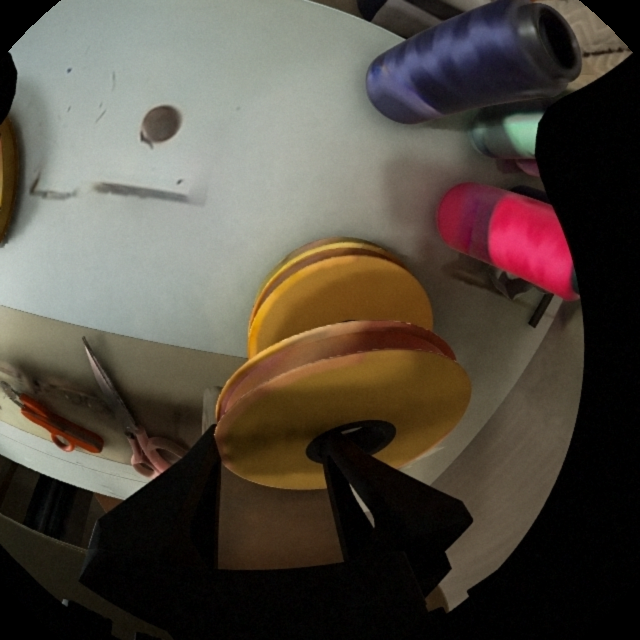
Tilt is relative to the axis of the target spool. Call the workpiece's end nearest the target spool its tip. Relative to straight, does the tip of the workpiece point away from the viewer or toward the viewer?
toward
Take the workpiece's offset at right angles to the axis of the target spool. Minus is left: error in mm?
-15.7 mm
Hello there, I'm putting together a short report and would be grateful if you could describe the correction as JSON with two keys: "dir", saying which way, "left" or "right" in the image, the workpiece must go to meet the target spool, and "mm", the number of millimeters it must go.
{"dir": "right", "mm": 15.7}
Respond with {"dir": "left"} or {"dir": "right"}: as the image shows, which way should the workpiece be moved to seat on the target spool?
{"dir": "right"}
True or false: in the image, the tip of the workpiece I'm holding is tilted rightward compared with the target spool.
True
